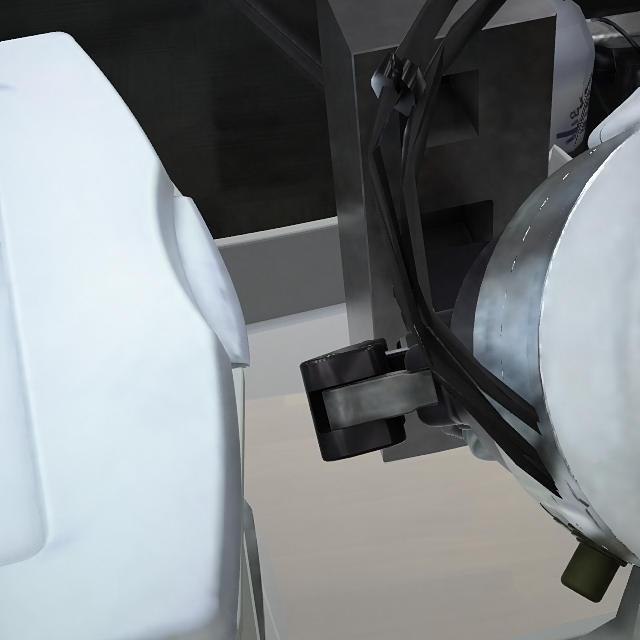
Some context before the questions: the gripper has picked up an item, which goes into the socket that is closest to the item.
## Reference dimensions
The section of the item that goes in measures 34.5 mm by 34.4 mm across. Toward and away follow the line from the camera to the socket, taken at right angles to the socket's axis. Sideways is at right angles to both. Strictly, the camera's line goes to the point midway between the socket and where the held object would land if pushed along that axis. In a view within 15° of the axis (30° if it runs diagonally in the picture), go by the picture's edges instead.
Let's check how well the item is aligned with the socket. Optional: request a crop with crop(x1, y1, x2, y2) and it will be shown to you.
crop(300, 120, 550, 370)
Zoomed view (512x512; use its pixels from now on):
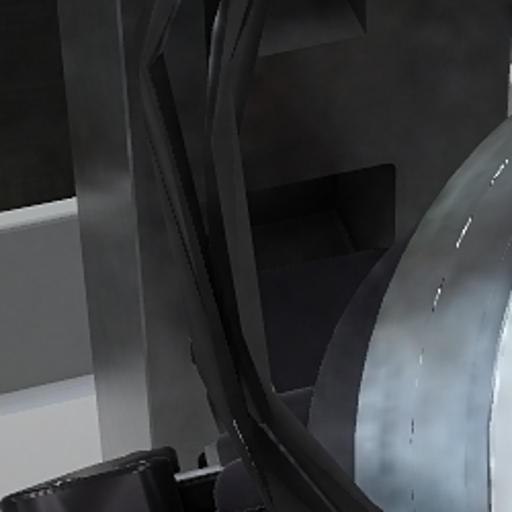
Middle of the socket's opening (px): (291, 266)
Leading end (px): (303, 320)
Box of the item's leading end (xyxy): [204, 239, 408, 397]
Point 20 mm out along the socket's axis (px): (325, 342)
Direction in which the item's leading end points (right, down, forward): [-0.25, -0.78, 0.58]
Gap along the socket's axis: 6.1 mm
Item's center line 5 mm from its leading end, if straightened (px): (312, 339)
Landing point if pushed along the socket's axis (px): (293, 297)
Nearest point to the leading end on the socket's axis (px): (301, 289)
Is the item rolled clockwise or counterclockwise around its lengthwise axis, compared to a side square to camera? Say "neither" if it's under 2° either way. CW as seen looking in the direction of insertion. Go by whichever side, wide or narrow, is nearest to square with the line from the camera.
Clockwise
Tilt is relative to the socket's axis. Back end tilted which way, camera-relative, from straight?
Away from the camera.
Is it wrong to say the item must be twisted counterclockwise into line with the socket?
No
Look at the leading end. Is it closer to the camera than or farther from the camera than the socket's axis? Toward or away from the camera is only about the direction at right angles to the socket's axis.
Farther
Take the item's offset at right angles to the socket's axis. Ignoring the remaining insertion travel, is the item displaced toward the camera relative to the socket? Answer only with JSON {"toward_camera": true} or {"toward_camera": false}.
{"toward_camera": false}
